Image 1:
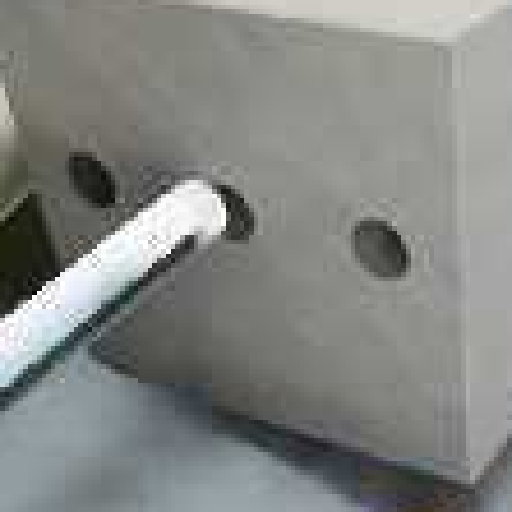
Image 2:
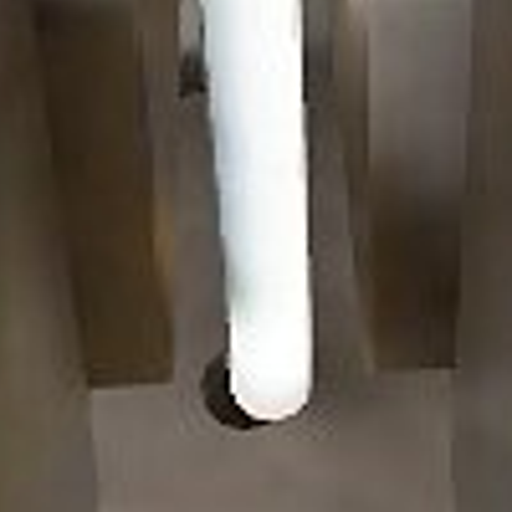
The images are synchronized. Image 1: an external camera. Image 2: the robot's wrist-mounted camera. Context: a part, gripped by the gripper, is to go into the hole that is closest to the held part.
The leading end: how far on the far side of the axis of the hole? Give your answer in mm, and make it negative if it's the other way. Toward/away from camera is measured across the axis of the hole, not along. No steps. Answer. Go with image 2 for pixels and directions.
-0.5
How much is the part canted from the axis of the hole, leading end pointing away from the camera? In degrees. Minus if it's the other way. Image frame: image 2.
-4
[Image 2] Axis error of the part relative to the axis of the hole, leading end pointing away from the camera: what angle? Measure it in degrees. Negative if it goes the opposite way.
-4
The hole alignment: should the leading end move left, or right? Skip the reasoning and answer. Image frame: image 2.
left
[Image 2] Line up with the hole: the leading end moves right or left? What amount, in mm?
left, 2.7 mm
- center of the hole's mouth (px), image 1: (227, 213)
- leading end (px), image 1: (206, 204)
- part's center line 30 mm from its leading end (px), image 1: (46, 333)
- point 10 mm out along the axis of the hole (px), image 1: (179, 247)
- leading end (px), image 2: (271, 386)
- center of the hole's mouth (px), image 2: (244, 386)
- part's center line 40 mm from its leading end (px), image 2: (255, 122)
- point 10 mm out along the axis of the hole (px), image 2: (242, 336)
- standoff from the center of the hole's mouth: 1.0 mm
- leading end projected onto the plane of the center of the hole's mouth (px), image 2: (271, 390)
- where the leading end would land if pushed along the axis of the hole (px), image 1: (210, 201)
